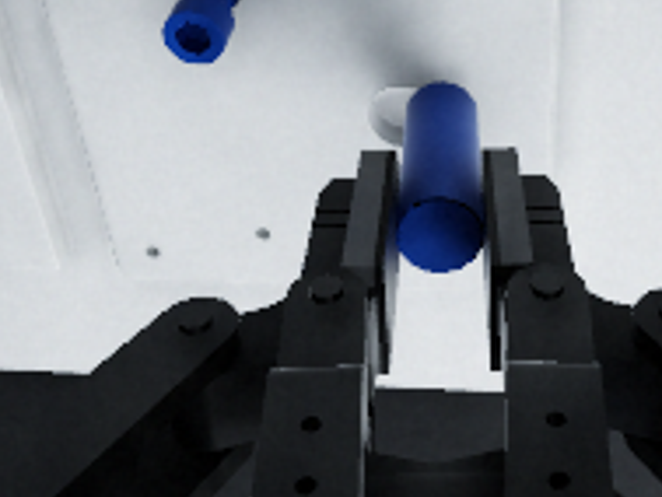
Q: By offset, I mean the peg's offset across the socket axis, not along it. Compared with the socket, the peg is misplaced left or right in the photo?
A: Right

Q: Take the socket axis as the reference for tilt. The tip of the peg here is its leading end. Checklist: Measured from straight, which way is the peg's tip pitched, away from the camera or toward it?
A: The tip is pitched 11° away from the camera.

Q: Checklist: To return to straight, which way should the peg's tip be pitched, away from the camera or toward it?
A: The tip should be pitched 11° toward the camera.

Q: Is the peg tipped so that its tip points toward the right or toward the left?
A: Its tip points toward the left.

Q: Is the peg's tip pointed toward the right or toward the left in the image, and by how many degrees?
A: Toward the left, 3°

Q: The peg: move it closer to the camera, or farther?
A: Farther
